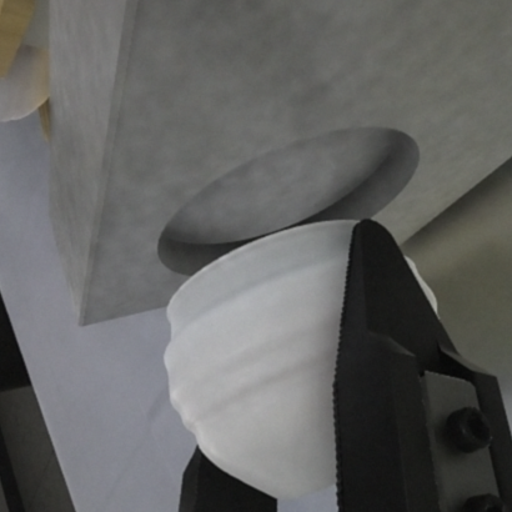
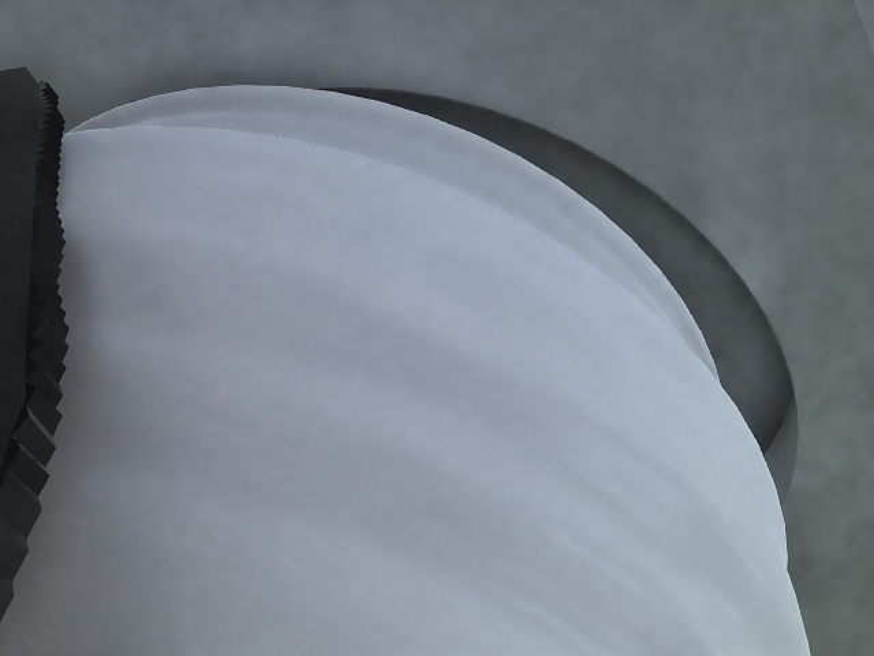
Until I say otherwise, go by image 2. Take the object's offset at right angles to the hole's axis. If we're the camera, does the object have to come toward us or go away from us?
away from us
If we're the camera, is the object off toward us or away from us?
toward us
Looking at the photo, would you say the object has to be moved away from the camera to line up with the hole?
Yes
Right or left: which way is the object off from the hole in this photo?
It's off to the left.
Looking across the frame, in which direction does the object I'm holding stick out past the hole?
To the left.
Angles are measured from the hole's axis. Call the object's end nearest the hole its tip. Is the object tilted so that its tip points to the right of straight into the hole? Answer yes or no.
no
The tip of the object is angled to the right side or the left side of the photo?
It is angled to the left side.
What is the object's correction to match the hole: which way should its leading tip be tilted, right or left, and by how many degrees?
Right, 5 degrees
